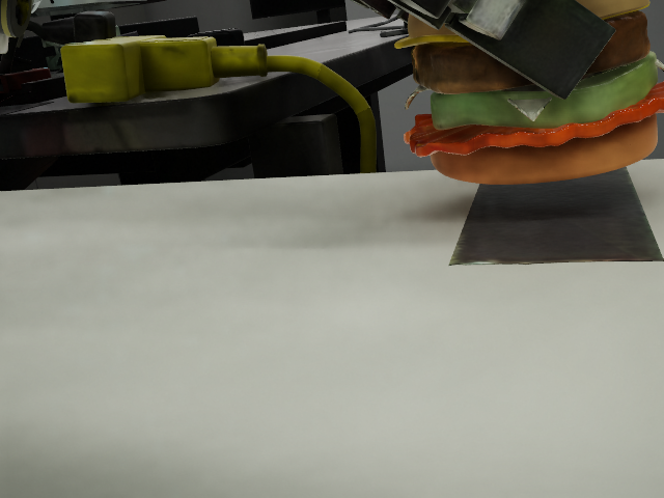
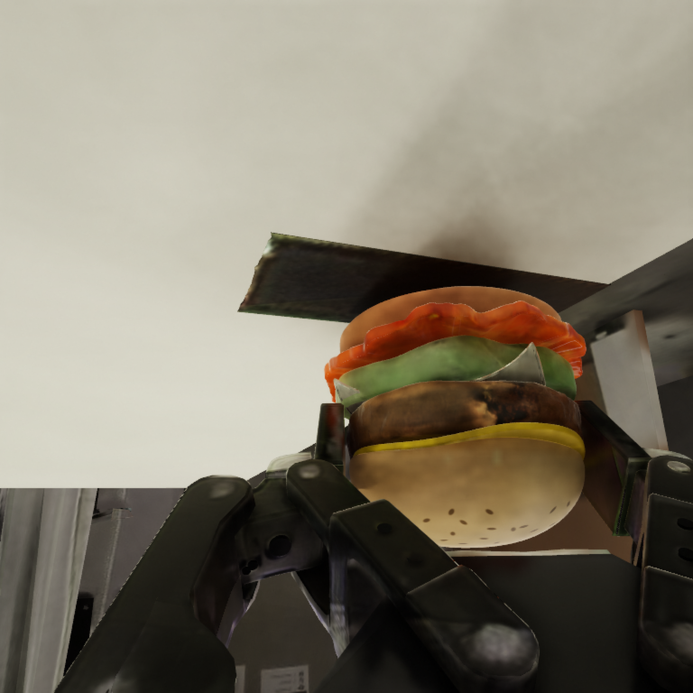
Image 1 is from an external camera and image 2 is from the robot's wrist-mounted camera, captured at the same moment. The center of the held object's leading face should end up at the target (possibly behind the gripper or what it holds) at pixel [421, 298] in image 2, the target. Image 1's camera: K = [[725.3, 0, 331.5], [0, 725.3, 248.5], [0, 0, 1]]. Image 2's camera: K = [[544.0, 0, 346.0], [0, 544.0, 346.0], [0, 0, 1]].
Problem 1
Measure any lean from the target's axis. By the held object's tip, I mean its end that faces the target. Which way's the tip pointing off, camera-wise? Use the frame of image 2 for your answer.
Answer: Away from the camera.
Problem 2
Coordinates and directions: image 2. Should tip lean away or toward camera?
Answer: toward
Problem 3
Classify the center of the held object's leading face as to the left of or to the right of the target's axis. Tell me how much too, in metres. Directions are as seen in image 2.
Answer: Right, 0.0061 m
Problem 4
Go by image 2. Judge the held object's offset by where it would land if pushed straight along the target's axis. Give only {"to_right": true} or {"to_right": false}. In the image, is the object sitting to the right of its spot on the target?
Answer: {"to_right": true}
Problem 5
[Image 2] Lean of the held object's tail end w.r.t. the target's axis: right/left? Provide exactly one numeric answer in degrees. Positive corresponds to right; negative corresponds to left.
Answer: -0.7
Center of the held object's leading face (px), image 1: (539, 154)
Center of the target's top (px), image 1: (552, 201)
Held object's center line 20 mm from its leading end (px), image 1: (534, 91)
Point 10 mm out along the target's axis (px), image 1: (551, 170)
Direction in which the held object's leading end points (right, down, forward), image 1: [0.17, 0.93, 0.32]
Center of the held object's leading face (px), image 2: (444, 335)
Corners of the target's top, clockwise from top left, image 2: (270, 232), (611, 284), (514, 340), (237, 312)
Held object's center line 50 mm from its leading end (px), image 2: (461, 494)
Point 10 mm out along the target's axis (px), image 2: (424, 326)
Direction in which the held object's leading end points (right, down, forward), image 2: [-0.03, -0.92, 0.40]
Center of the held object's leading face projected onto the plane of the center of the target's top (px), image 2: (439, 296)
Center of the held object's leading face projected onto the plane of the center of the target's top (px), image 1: (541, 197)
